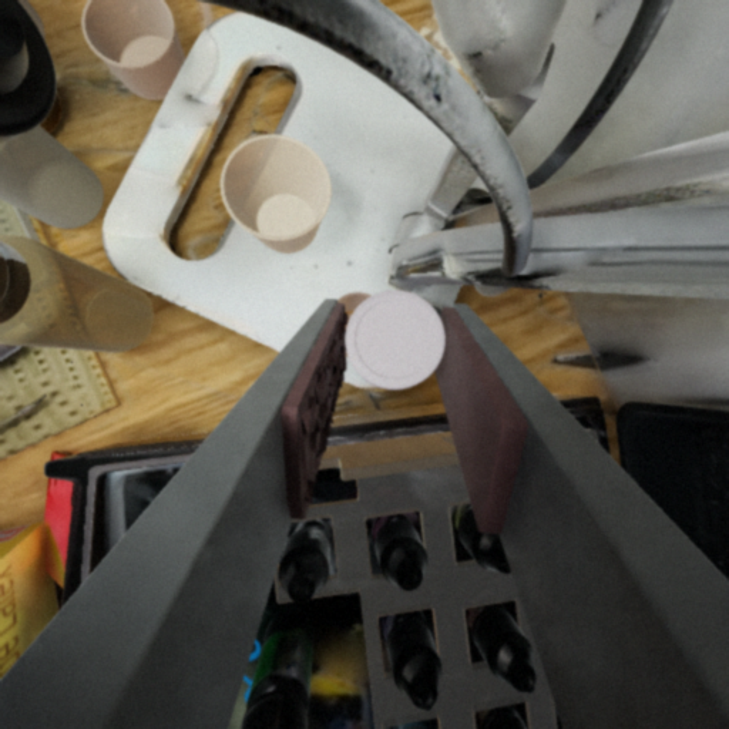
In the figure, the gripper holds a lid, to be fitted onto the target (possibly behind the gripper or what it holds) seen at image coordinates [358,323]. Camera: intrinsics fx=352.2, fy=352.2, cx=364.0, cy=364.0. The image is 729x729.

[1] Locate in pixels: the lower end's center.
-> [393, 342]

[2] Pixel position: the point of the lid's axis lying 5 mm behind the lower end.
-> [395, 338]

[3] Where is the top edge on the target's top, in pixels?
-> [358, 291]

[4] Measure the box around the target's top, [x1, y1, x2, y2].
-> [327, 291, 389, 354]

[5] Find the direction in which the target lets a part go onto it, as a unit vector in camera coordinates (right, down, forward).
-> [-0.09, 0.03, 1.00]

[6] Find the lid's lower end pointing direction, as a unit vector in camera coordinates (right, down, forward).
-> [0.03, 0.09, 1.00]

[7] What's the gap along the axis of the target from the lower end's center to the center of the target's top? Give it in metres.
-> Hard to tell from nearly end-on: about 0.022 to 0.035 m. A look from the side would settle it.

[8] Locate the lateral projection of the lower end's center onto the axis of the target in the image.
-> [368, 303]

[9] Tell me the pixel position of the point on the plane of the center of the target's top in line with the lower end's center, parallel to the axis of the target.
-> [377, 351]

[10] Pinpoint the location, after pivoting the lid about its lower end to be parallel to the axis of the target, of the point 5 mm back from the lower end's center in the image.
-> [397, 340]

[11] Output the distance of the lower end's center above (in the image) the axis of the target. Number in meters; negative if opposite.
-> -0.010

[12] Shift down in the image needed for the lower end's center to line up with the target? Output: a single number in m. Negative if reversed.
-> -0.010

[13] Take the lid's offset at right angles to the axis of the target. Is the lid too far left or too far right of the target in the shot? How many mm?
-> Right, 6 mm

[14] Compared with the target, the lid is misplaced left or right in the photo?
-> Right

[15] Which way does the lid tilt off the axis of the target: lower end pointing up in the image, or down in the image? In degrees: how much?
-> down, 4 degrees
